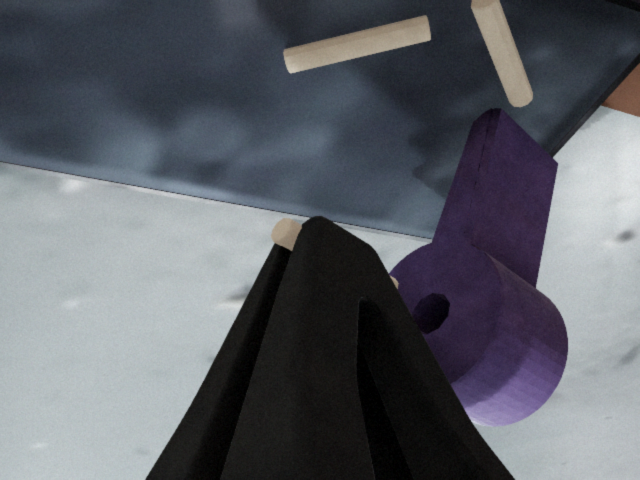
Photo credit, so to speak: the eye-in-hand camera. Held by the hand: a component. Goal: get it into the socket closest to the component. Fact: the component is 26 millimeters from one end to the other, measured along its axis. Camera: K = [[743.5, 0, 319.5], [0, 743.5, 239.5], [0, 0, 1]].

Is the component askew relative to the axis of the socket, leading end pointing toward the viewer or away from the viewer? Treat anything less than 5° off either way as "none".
none
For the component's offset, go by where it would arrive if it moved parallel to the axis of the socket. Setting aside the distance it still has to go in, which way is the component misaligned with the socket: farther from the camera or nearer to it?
Nearer
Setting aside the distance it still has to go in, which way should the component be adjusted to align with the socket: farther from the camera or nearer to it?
Farther
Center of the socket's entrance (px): (429, 313)
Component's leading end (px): (388, 289)
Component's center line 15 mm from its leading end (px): (330, 257)
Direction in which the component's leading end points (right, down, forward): [0.68, 0.39, 0.62]
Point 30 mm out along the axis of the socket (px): (325, 253)
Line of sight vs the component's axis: 45°
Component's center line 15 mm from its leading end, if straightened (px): (331, 256)
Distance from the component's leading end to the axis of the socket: 3.9 mm
